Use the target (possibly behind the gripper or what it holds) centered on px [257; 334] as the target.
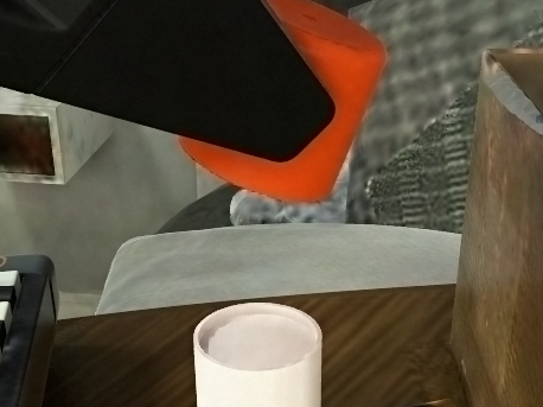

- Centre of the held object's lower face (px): (255, 160)
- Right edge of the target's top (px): (322, 333)
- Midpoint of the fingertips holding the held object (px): (295, 103)
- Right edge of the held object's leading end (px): (331, 186)
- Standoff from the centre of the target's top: 33 mm
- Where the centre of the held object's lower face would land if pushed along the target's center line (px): (258, 340)
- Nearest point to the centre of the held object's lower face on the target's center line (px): (253, 156)
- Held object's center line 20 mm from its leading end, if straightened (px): (252, 29)
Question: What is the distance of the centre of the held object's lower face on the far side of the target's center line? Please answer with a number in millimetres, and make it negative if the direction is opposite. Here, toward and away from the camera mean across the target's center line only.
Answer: -2
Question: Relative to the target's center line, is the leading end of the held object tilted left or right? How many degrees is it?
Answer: Left, 21°
